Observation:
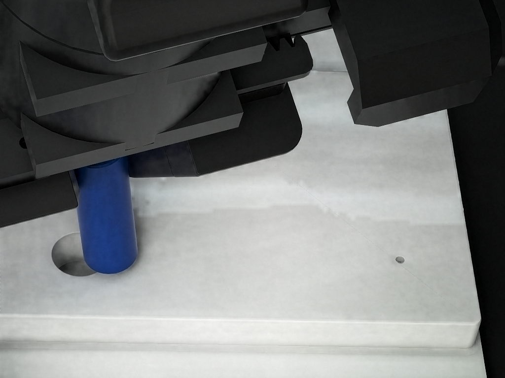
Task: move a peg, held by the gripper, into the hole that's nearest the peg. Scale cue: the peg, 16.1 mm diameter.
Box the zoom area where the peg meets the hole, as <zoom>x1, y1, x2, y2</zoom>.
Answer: <zoom>40, 110, 220, 290</zoom>
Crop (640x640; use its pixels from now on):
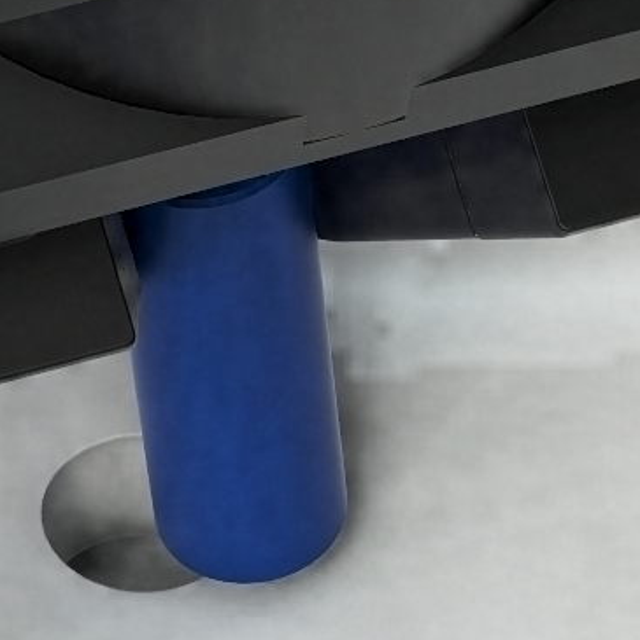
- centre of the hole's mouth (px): (143, 511)
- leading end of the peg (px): (251, 509)
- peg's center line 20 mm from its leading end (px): (231, 360)
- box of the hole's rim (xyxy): [42, 434, 244, 589]
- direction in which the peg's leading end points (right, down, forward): [0.02, 0.64, 0.77]
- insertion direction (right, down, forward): [-0.09, 0.66, 0.74]
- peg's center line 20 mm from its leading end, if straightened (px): (257, 353)
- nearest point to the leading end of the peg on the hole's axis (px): (144, 497)
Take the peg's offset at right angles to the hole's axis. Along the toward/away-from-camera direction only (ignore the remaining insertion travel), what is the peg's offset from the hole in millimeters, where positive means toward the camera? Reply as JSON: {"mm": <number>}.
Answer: {"mm": 1.1}
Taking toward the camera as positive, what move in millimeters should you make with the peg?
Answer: -1.1 mm
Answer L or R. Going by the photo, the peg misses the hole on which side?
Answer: R
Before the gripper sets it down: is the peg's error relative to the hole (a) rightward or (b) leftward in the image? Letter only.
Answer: a
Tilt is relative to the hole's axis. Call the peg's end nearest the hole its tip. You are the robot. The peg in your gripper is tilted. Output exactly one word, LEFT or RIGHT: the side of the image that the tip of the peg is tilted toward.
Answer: RIGHT
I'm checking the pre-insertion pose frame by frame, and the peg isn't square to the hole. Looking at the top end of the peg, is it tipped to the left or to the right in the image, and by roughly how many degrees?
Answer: To the left, about 6°
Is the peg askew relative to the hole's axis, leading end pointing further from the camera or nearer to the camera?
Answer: further
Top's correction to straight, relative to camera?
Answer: 2° away from the camera.
